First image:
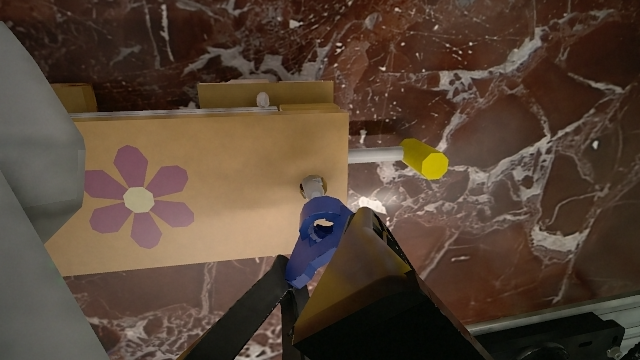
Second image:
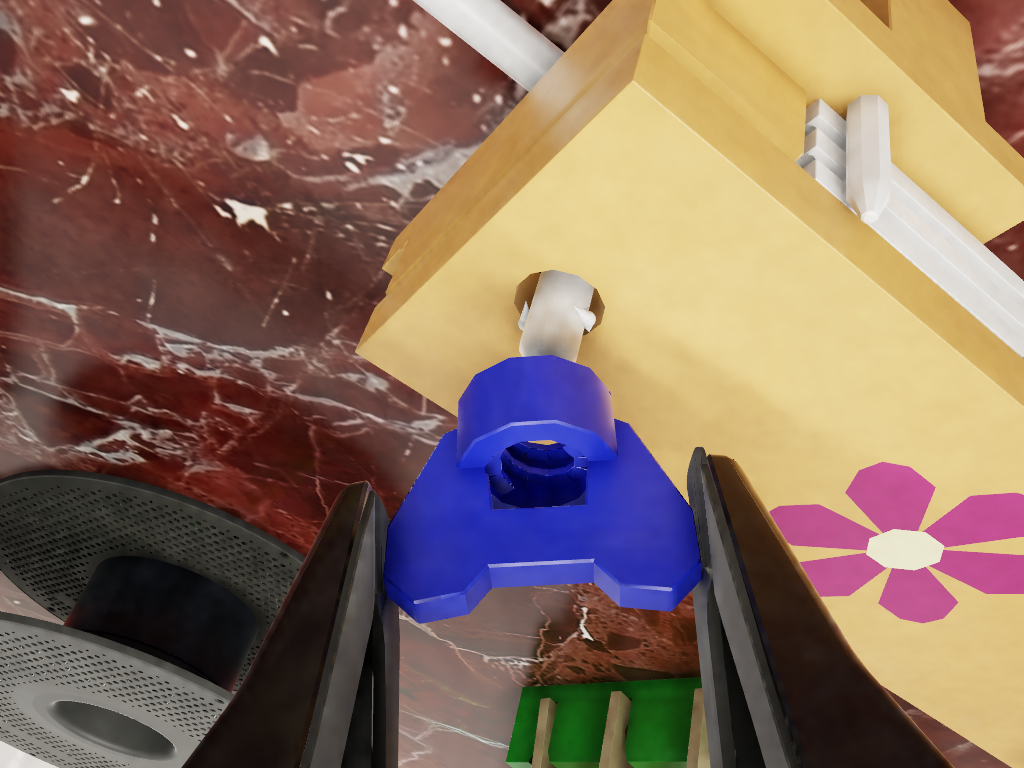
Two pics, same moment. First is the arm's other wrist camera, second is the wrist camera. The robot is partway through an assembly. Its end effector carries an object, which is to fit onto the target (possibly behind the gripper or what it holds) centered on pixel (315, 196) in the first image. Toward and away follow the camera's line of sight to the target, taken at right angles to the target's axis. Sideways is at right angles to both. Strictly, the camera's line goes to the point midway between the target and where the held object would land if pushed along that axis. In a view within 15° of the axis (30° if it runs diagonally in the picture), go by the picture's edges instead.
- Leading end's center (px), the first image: (324, 214)
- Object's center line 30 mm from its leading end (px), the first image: (325, 263)
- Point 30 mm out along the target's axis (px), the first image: (327, 225)
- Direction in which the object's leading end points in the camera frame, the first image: [-0.01, -0.51, 0.86]
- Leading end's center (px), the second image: (535, 407)
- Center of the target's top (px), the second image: (544, 366)
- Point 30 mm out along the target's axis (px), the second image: (498, 531)
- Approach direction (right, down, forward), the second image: [0.22, -0.74, 0.64]
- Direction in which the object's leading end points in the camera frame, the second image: [-0.01, -0.72, 0.70]
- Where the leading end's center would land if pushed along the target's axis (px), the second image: (552, 346)
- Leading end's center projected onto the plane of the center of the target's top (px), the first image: (319, 204)
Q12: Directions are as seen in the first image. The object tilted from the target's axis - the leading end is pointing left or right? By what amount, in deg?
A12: Right, 12.0°
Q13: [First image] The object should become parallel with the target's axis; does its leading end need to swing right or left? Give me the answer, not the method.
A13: Left
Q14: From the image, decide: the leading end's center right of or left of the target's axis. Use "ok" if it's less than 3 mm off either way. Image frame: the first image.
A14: ok
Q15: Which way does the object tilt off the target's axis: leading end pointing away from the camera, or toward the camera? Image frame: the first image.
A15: Toward
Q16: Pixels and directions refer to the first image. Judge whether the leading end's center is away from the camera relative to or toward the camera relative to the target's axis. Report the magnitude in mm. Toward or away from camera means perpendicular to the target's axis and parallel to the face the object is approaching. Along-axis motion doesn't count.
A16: Away, 4.7 mm
